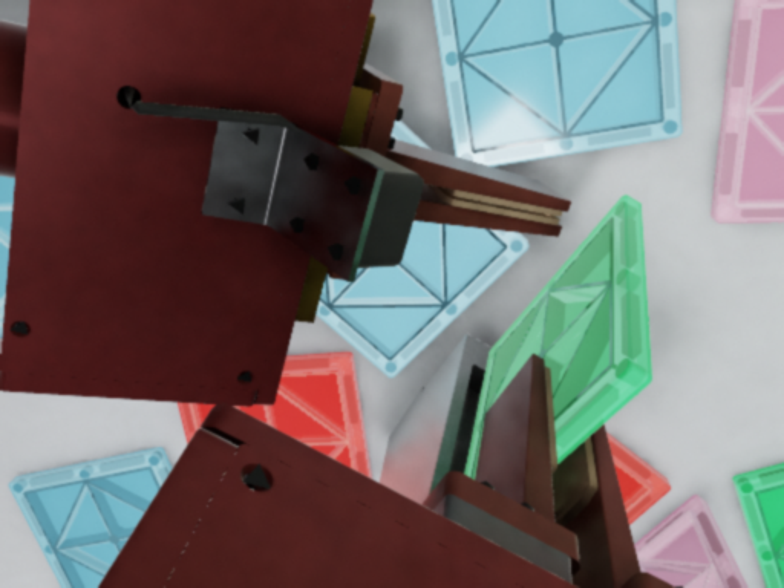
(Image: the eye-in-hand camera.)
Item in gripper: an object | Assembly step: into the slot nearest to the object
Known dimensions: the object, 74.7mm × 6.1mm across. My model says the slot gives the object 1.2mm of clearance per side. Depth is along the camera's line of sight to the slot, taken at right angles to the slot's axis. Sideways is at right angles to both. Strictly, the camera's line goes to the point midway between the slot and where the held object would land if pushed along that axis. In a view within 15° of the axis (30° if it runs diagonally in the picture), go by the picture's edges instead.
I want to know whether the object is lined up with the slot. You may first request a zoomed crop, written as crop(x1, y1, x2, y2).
crop(280, 128, 740, 588)
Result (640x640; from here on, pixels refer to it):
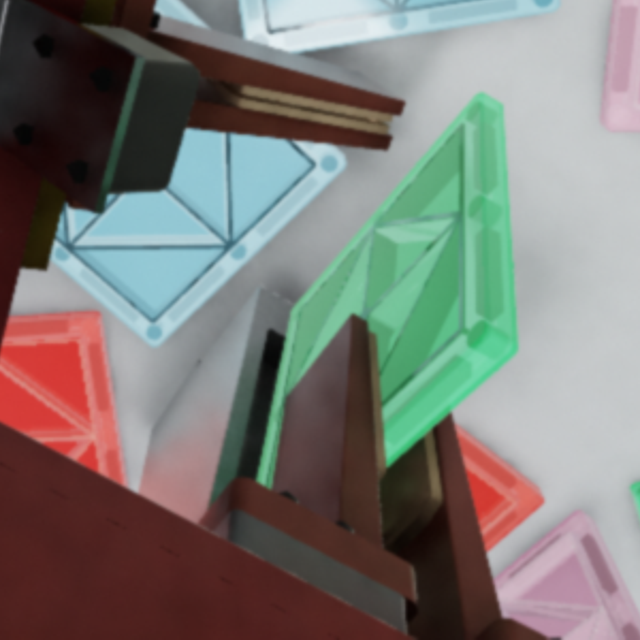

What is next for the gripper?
Swing the object's rear end 4.0 degrees further from the camera, pivoting on its leading end. Move the object 5.2 mm nearer to the camera. Then push it straight in.

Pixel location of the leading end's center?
[279, 425]

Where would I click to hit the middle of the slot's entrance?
[261, 443]

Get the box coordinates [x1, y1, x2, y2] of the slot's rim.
[213, 327, 297, 599]

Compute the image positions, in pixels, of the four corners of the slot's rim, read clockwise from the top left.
[268, 327], [297, 343], [252, 599], [213, 578]

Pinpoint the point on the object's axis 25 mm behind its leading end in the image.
[341, 360]

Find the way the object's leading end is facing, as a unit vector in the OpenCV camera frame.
[-0.43, 0.65, 0.62]

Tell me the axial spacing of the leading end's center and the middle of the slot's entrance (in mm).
3.0 mm

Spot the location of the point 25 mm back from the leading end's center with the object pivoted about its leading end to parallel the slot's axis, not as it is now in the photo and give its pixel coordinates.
[342, 355]

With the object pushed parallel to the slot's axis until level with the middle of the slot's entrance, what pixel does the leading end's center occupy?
[272, 433]

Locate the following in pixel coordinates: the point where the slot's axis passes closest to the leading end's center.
[268, 436]
